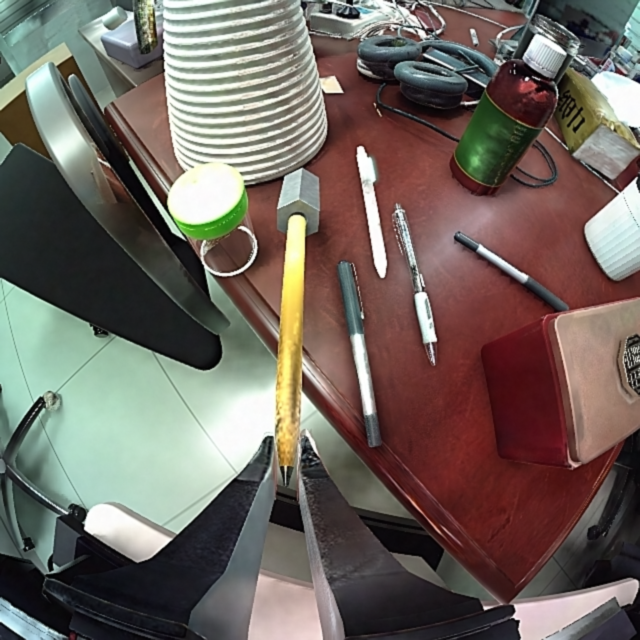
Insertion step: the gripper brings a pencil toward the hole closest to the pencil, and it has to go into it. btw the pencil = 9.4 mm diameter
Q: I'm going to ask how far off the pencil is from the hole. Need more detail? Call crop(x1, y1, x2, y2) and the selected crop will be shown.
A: crop(260, 160, 360, 260)
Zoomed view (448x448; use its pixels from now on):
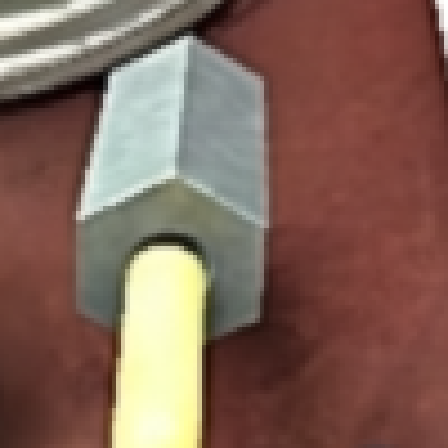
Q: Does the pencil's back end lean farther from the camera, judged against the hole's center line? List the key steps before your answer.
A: If it were straight, the pencil would be seen about 29° from end-on
It's seen about 37° from end-on
Its back end leans 37 - 29 = 8° farther from the camera, so its leading end points closer to the camera
Final answer: Yes
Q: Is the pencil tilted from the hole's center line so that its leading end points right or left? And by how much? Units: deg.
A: Left, 1°
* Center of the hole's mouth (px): [170, 270]
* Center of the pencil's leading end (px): [166, 277]
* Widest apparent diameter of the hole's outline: 87 px
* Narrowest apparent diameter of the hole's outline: 75 px
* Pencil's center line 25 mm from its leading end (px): [158, 409]
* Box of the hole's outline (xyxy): [126, 232, 213, 306]
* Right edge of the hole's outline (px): [213, 273]
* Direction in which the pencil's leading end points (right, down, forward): [-0.01, -0.81, 0.58]
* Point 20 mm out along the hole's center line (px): [162, 352]
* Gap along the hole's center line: 2.7 mm
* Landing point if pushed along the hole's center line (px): [167, 266]
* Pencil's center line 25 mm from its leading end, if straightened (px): [156, 385]
